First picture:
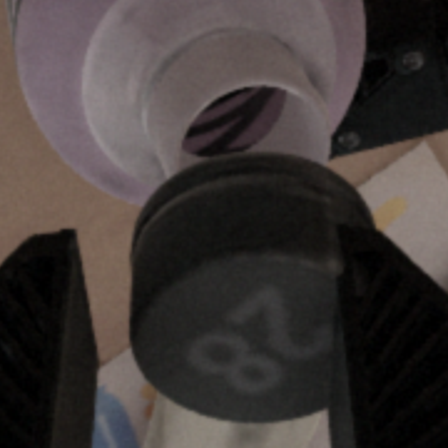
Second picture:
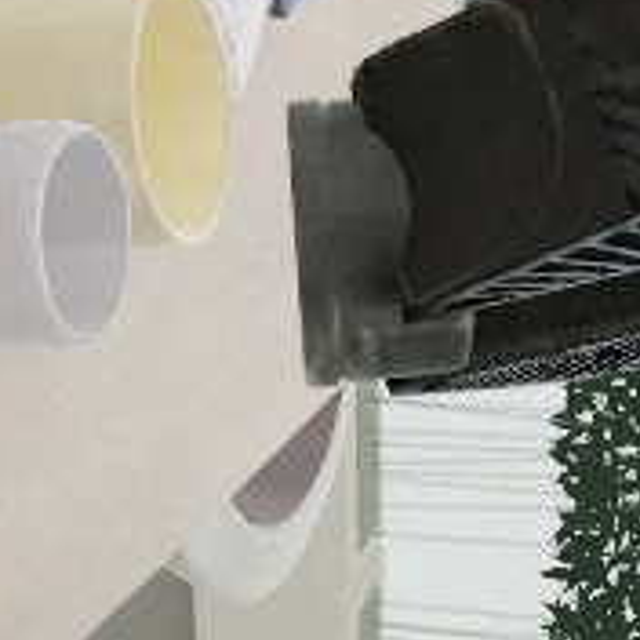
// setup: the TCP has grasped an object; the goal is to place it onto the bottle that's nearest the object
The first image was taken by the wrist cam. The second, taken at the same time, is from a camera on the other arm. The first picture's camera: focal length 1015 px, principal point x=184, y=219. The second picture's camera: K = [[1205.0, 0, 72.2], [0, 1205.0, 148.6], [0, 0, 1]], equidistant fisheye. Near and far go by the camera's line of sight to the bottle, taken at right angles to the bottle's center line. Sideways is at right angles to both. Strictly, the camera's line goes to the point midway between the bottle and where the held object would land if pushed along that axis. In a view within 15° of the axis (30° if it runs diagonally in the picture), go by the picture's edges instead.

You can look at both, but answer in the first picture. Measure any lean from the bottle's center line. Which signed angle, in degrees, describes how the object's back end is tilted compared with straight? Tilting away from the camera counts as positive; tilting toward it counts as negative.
+3°
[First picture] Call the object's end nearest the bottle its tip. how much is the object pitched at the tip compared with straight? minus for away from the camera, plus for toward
+3°
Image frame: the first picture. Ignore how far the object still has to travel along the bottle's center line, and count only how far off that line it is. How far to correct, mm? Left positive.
-5.5 mm
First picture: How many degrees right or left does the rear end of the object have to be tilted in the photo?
15° right.
